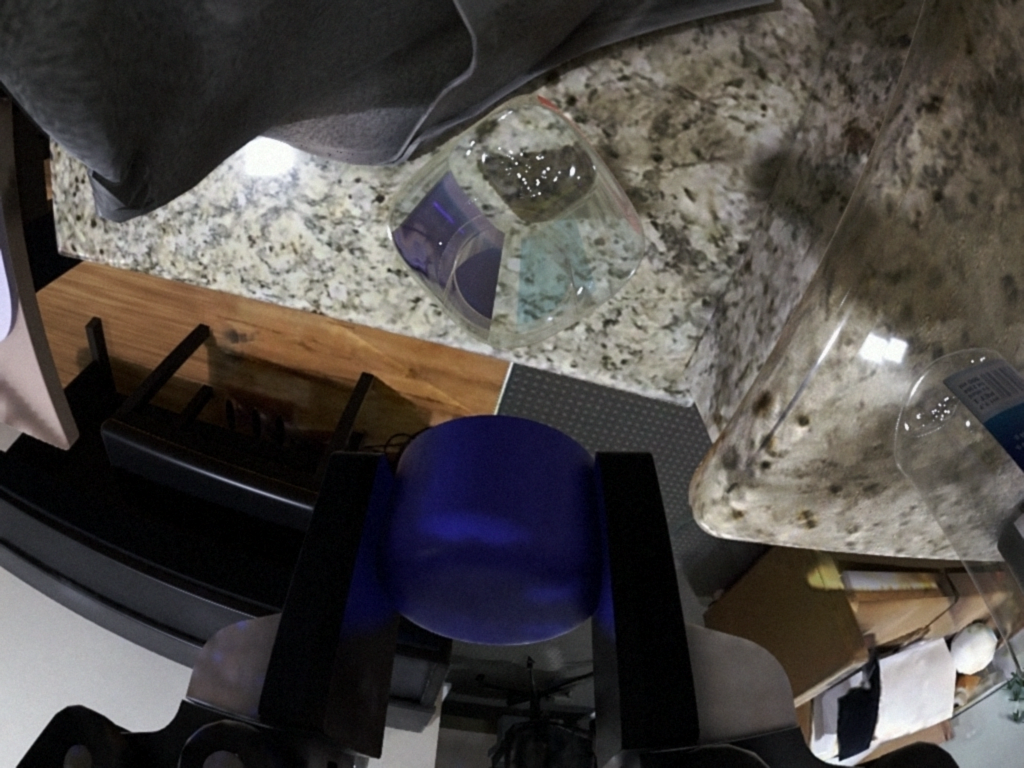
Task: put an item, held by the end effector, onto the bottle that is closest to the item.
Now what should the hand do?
Tilt the item's back end 2° to the near side, pivoting on its leading end. Shift the item 14 mm to the near side. Then guide it straight on.
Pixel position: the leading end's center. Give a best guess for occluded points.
[498, 491]
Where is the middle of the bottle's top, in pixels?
[509, 310]
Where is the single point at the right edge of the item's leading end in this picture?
[600, 498]
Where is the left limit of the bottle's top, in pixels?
[441, 306]
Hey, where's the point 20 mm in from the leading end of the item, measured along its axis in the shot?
[486, 609]
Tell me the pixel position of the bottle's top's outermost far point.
[505, 368]
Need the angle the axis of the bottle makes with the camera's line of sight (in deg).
26°
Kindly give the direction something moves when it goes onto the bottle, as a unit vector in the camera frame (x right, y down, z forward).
[0.03, -0.57, 0.82]
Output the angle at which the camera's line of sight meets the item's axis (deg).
50°
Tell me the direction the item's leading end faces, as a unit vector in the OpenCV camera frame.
[0.06, -0.60, 0.80]
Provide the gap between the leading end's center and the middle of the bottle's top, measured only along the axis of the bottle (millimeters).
32 mm
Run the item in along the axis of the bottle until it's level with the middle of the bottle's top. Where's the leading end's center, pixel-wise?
[506, 374]
